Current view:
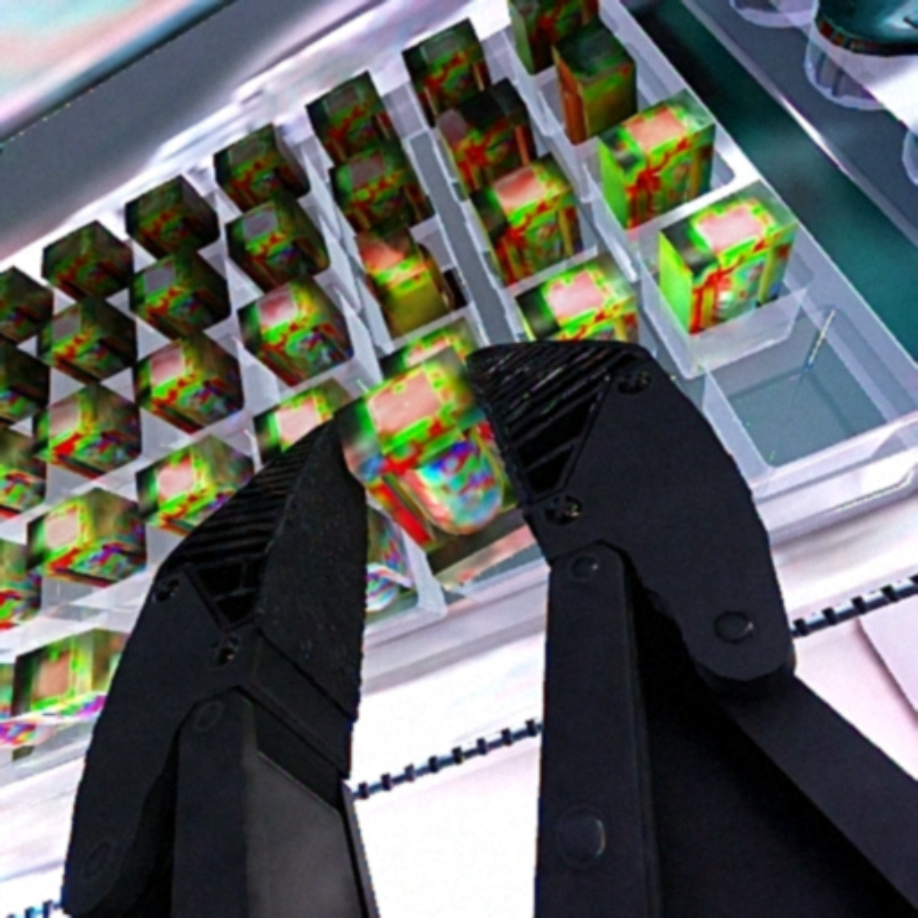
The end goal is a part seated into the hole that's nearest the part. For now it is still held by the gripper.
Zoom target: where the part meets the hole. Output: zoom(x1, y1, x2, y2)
zoom(290, 310, 630, 650)
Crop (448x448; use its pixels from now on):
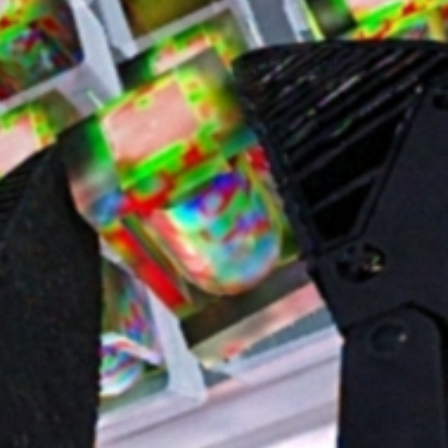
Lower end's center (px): (254, 277)
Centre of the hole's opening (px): (260, 263)
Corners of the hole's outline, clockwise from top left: (161, 222), (312, 159), (374, 311), (205, 375)
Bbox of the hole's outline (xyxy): [161, 159, 374, 375]
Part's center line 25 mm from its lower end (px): (210, 213)
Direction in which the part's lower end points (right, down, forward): [0.37, 0.57, 0.74]
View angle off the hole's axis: 22.8°
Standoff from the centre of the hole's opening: 12.8 mm
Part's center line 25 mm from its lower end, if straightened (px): (218, 240)
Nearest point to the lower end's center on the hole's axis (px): (245, 247)
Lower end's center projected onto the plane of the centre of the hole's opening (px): (269, 292)
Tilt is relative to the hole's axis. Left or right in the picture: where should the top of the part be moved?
Right
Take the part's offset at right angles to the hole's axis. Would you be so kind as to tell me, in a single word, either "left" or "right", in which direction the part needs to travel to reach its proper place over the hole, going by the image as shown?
left
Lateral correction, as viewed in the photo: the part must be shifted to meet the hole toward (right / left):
Left
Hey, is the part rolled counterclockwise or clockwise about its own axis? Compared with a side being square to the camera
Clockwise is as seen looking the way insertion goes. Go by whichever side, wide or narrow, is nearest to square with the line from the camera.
Clockwise
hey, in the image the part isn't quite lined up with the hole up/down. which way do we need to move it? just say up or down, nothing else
up
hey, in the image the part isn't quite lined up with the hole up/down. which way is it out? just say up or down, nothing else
down
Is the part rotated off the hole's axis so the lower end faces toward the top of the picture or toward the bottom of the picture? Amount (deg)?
13.9° down
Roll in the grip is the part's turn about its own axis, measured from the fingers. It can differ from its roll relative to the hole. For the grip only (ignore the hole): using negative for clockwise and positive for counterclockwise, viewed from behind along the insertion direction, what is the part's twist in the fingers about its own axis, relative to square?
7.6°
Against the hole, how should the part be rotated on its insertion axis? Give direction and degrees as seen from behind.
Clockwise 8.5°
